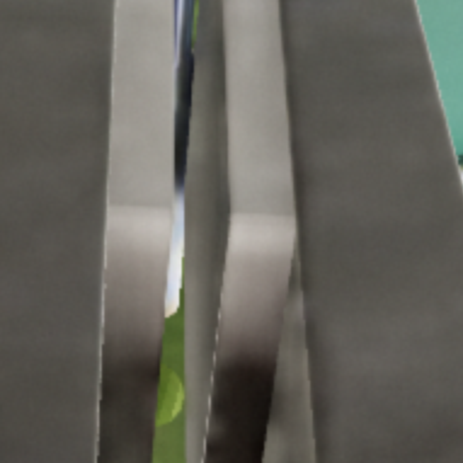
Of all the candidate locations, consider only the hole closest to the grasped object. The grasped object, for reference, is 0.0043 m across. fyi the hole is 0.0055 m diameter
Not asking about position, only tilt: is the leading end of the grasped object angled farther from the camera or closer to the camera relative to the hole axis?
closer
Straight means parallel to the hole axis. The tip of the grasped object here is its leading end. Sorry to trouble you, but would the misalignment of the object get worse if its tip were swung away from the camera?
No
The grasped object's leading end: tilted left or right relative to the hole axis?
right
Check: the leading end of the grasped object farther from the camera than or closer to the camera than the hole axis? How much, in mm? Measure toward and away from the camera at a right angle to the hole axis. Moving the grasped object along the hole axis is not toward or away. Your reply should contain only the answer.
2 mm farther
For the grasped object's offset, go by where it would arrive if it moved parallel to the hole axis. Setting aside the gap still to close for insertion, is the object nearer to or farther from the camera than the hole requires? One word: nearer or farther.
farther
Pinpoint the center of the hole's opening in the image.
(148, 393)
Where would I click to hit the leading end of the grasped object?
(156, 308)
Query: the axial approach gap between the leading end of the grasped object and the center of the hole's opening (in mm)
11
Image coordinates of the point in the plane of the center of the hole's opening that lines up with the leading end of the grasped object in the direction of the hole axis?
(142, 369)
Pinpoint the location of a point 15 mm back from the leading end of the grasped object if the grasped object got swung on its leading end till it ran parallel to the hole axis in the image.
(178, 210)
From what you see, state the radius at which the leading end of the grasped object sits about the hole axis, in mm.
2
